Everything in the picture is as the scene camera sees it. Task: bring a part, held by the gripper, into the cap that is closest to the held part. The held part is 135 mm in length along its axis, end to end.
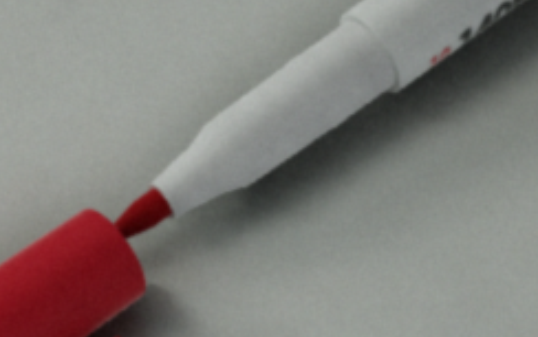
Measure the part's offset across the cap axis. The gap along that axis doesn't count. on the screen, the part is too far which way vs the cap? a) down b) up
b

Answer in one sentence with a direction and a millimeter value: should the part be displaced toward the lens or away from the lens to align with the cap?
It should be displaced 3 mm toward the lens.

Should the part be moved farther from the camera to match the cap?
No

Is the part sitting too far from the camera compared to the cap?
Yes

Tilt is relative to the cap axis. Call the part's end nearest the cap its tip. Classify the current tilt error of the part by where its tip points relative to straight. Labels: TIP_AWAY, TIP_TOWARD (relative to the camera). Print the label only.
TIP_AWAY

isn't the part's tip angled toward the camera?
no

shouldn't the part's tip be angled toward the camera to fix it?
yes
